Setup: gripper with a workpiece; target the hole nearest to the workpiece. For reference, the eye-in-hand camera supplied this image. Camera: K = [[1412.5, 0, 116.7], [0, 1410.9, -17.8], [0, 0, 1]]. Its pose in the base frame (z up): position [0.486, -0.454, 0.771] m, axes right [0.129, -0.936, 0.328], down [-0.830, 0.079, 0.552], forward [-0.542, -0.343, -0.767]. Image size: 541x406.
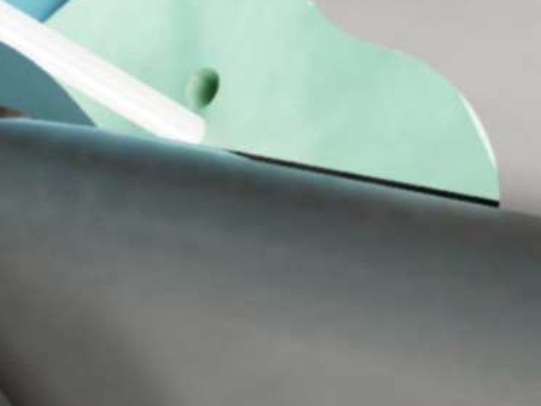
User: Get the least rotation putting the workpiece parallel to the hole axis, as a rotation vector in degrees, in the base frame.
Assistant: [7, -4, 0]
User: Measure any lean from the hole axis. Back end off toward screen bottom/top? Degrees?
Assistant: Toward screen top, 2.7°
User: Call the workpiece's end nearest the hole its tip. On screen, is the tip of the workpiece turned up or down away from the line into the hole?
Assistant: down
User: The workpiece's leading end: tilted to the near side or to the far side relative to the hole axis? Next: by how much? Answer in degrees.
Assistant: Near side, 7.5°
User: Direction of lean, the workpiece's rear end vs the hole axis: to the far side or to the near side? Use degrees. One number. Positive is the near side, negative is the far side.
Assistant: -7.5
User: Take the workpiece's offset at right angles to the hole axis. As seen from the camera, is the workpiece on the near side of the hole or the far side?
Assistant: near
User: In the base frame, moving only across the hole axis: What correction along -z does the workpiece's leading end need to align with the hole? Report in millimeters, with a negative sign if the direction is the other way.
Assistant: 4.8
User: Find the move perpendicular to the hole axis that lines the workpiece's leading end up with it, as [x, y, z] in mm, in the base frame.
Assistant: [3.1, -2.1, -4.8]
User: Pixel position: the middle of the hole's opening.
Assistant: (202, 88)
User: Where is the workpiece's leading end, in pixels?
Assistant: (194, 135)
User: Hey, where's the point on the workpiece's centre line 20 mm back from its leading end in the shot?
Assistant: (64, 59)
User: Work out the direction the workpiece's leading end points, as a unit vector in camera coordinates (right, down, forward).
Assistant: [0.74, 0.47, 0.48]
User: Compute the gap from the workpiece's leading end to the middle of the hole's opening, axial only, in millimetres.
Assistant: 0.3 mm
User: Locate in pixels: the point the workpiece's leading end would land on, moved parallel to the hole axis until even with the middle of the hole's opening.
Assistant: (196, 136)
